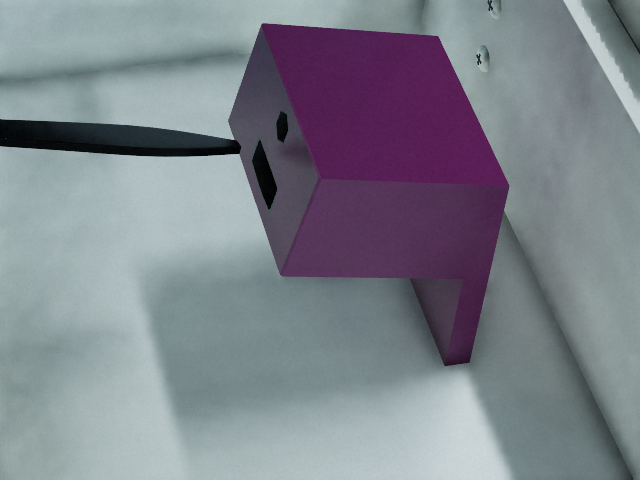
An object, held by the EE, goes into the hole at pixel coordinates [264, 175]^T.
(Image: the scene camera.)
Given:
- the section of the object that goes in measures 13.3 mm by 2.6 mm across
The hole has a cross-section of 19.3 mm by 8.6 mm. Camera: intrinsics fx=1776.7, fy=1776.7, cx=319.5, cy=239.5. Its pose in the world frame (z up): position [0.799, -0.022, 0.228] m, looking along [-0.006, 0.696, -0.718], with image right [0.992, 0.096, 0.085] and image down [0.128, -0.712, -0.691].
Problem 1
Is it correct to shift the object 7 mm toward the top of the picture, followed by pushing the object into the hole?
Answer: No. That move goes the wrong way. Swing the object's back end 3° further from the camera, pivoting on its leading end. Roll it 15° clockwise, as seen from its back end. Move the object 7 mm toward the bottom of the picture. Then push it straight in.

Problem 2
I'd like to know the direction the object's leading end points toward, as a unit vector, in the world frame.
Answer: [0.89, 0.37, -0.25]

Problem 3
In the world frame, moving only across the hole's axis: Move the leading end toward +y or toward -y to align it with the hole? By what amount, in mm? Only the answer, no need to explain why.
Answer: -y, 6 mm

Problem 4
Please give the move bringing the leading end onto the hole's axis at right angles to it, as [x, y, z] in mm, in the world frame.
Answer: [1.2, -5.8, -4.1]

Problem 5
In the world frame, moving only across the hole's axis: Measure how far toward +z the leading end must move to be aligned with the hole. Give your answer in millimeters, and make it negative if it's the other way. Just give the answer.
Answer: -4
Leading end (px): (238, 147)
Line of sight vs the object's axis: 67°
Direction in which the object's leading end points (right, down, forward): [0.90, 0.03, 0.44]
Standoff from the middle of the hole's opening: 7 mm
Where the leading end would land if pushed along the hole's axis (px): (263, 148)
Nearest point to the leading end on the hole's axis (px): (239, 174)
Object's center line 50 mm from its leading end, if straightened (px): (50, 138)
